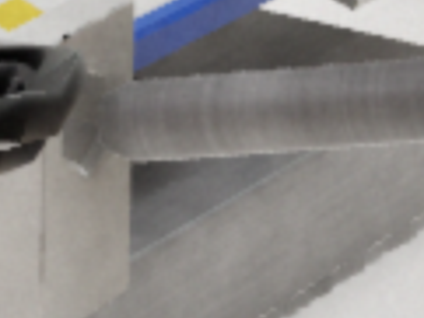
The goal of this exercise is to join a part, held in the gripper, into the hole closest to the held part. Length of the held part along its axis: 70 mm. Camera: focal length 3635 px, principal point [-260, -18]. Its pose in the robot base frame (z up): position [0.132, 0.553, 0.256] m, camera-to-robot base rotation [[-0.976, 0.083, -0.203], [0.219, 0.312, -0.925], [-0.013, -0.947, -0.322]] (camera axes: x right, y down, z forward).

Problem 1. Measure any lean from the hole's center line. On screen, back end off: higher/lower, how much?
Higher, 16°
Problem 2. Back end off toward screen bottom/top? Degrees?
Toward screen top, 16°
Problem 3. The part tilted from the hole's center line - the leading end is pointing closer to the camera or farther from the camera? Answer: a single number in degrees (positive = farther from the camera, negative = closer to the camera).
-7
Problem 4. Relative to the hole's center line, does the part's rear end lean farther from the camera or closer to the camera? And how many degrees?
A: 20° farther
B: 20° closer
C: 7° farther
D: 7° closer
C
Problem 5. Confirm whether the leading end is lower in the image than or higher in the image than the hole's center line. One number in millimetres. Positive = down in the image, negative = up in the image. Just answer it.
0.3
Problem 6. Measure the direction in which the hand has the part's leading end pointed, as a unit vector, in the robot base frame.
[0.81, -0.55, -0.20]
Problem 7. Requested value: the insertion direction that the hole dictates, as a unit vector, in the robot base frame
[0.68, -0.73, 0.00]
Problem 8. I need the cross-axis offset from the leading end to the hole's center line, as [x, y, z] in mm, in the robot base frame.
[-0.2, -0.2, 0.2]
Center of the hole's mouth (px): [89, 117]
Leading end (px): [105, 123]
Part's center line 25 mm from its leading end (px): [352, 105]
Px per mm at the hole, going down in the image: 10.1
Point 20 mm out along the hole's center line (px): [272, 157]
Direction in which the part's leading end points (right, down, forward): [-0.91, 0.09, 0.41]
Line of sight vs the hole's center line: 63°
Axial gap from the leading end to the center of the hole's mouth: 1.9 mm
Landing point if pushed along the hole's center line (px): [88, 119]
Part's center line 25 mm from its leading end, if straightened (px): [336, 174]
